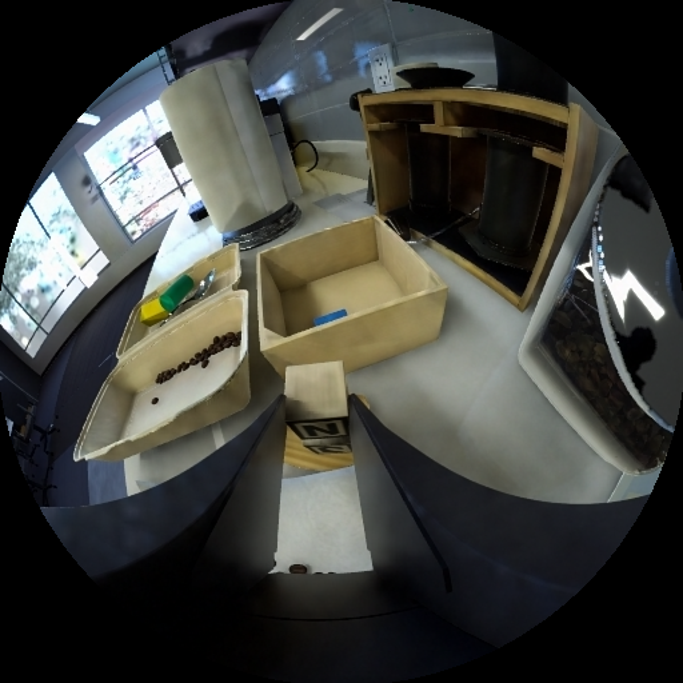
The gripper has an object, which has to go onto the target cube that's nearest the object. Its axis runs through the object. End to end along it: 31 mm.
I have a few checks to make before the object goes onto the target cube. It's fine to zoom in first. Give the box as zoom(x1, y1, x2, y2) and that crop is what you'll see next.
zoom(280, 350, 420, 490)
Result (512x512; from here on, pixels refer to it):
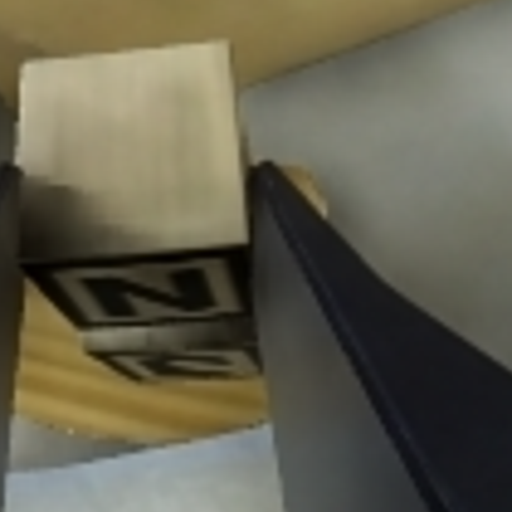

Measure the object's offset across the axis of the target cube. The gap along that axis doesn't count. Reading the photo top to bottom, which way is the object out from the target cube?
Toward the top

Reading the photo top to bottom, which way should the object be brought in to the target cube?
Toward the bottom

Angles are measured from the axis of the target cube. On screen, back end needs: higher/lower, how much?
Lower, 4°

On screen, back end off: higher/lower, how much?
Higher, 4°

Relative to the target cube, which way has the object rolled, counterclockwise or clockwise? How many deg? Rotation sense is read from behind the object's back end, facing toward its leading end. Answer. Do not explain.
3° counterclockwise

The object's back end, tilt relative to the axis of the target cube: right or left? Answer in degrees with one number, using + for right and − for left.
5

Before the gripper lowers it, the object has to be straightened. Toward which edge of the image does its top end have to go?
Left

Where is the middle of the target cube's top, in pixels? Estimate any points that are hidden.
(166, 262)

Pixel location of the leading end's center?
(165, 236)

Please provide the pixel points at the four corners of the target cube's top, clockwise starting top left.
(83, 186), (252, 170), (261, 343), (78, 352)

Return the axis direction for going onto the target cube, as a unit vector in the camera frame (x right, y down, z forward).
[0.19, 0.57, 0.80]

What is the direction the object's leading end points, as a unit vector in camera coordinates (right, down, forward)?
[0.09, 0.63, 0.77]

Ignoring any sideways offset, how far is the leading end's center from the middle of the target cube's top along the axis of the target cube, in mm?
5.2 mm

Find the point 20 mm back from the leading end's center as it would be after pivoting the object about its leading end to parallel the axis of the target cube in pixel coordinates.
(129, 190)

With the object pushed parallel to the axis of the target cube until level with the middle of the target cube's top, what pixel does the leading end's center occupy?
(173, 246)
